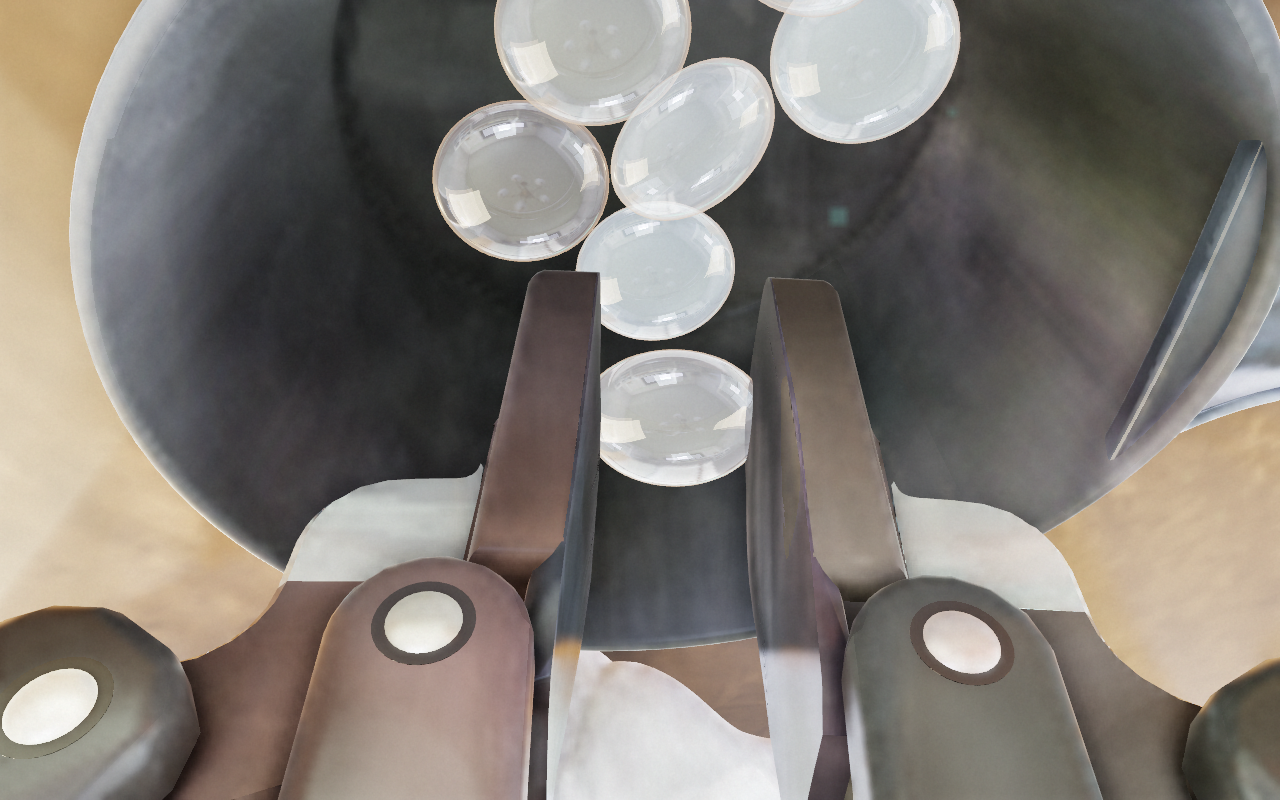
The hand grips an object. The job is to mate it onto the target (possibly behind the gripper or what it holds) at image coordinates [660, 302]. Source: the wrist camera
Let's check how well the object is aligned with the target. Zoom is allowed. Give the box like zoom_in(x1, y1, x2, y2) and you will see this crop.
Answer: zoom_in(480, 170, 830, 520)
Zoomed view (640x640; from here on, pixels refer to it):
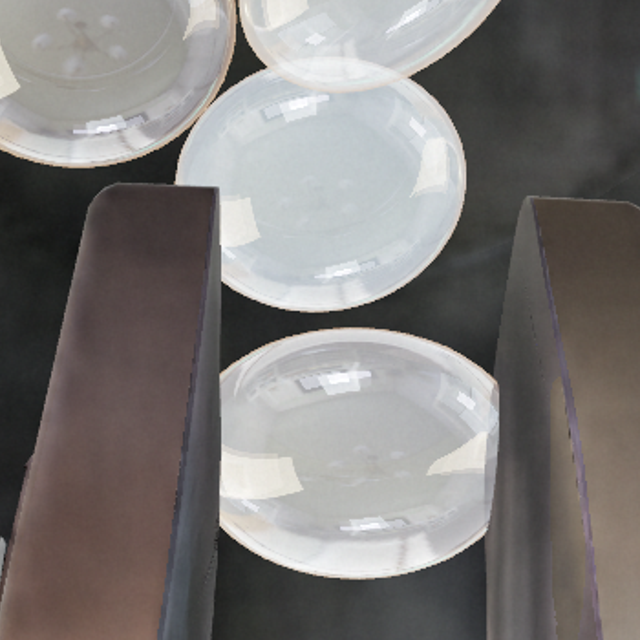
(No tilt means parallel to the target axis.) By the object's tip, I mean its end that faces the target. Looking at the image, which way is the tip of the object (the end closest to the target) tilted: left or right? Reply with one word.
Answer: right
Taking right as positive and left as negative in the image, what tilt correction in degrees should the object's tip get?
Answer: -7.8°
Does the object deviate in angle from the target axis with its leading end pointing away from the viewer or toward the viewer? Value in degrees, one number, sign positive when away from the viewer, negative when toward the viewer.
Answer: -7.4
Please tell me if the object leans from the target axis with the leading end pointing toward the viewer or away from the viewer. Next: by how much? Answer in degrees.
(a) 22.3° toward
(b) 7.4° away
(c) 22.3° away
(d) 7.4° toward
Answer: d
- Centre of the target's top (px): (329, 243)
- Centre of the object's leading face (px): (355, 406)
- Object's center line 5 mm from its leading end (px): (354, 478)
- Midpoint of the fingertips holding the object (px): (363, 348)
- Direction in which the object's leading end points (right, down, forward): [0.03, -0.81, 0.58]
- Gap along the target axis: 14 mm
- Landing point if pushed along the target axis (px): (330, 244)
